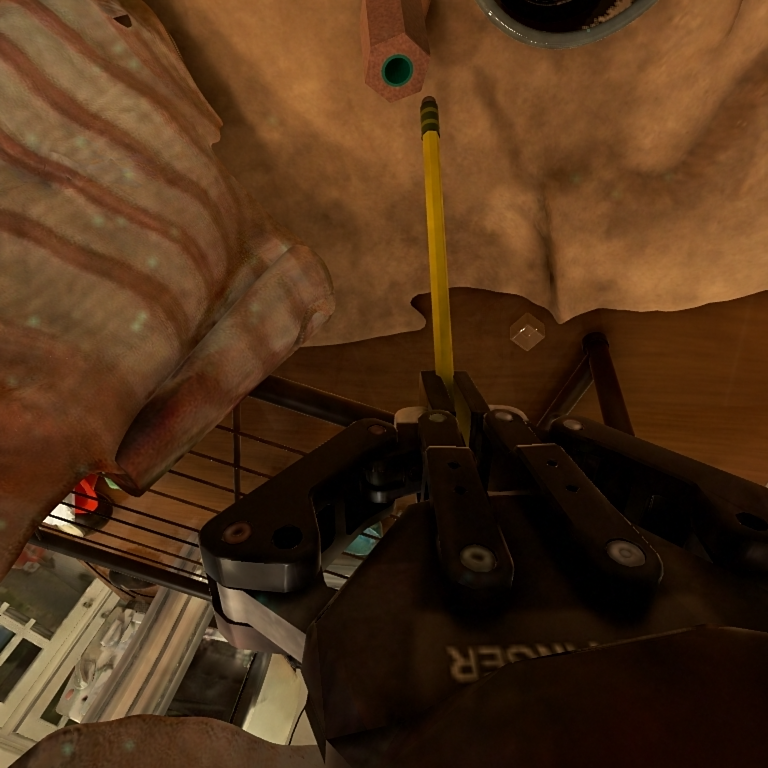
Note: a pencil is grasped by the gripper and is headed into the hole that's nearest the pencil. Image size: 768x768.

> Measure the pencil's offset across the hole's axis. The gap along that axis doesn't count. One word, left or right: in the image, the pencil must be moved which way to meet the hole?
left

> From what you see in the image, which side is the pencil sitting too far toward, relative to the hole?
The right

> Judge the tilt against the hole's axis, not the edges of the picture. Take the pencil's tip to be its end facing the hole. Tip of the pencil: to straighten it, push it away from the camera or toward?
Away

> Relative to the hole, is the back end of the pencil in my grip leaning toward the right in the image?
No

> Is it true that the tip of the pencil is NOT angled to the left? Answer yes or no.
yes

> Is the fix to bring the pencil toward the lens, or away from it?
Toward the lens, 15.5 mm.

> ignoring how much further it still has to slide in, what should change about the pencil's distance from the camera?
make it closer

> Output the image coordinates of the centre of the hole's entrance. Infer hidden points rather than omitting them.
(397, 71)

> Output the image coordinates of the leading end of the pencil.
(428, 100)

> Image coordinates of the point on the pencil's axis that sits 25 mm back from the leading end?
(431, 152)

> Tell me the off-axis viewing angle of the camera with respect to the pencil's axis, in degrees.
47°

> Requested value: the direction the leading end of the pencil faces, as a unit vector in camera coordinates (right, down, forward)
[-0.03, -0.98, 0.18]

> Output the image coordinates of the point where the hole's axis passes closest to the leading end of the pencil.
(397, 71)

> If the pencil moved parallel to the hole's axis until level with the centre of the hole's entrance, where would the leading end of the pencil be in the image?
(428, 100)
